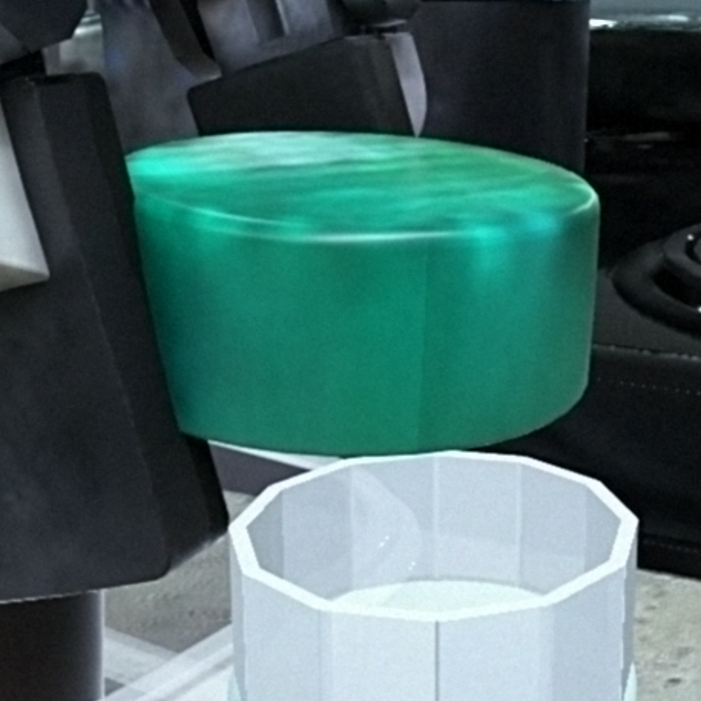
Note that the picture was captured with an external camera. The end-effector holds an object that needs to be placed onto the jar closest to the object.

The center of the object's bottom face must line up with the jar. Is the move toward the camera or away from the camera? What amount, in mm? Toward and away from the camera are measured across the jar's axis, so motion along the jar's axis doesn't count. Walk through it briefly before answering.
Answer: Leading end at (351, 367), jar at (436, 523)
Gap along the axis ≈ 13.9 mm
Pushed straight on, it lands at (353, 514)
Its miss has a component of 11.3 px away from the camera
Scale that way ≈ 4.55 px/mm
Offset = 11.3 / 4.55 = 2.5 mm
Answer: 2.5 mm toward

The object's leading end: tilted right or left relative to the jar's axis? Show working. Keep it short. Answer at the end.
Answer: Leading end at (351, 367)
10 mm back along its center line: (356, 257)
If it were straight, that would be at (349, 256)
The difference has a component of 6.7 px right
At about 11.65 px/mm, that's 6.7 / 11.65 = 0.6 mm
Its upper end leans asin(0.6 / 10) = 3° that way, so its leading end points left
Answer: Left

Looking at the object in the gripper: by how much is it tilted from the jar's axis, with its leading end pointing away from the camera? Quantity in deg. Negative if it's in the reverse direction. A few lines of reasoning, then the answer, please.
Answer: If it were straight, the object would be seen about 73° from end-on
It's seen about 71° from end-on
Its upper end leans 73 - 71 = 2° toward the camera, so its leading end points away from the camera
Answer: +2

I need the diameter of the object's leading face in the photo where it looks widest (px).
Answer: 485

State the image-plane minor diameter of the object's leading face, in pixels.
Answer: 158

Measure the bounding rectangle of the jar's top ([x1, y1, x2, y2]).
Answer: [229, 450, 636, 619]

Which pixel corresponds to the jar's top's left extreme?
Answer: (229, 529)

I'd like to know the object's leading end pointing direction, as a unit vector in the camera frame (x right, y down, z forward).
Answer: [-0.08, 0.97, 0.23]

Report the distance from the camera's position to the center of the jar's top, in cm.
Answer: 12.2 cm
